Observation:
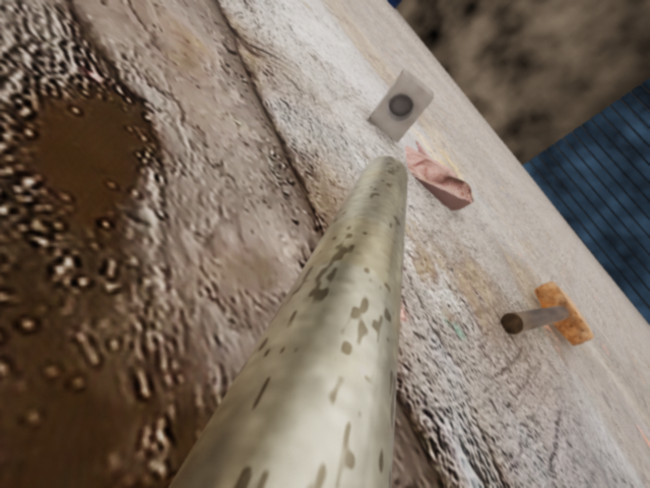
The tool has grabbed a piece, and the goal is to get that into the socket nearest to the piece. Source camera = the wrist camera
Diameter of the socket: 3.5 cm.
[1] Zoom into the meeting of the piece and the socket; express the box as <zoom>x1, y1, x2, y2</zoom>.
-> <zoom>270, 30, 550, 310</zoom>
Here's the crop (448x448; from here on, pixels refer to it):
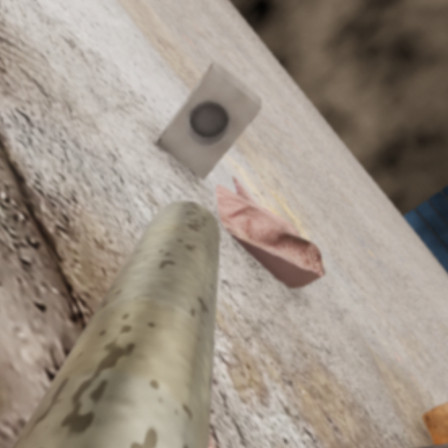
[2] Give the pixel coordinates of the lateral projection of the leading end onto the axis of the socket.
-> [182, 239]
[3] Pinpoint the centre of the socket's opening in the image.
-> [207, 123]
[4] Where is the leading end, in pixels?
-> [182, 237]
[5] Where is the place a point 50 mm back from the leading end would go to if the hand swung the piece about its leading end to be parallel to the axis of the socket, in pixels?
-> [172, 286]
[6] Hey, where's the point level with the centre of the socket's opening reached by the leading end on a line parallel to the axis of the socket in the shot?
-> [207, 123]
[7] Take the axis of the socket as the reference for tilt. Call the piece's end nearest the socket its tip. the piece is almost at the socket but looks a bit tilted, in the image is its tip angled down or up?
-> its tip is angled down.
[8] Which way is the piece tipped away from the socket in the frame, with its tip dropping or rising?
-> dropping
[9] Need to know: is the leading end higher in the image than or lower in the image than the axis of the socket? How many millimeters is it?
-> higher, 0.6 mm
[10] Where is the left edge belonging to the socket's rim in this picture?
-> [186, 122]
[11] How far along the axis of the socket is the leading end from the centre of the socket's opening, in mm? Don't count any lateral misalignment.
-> Hard to tell from nearly end-on: roughly 223 to 275 mm. A side view would help.
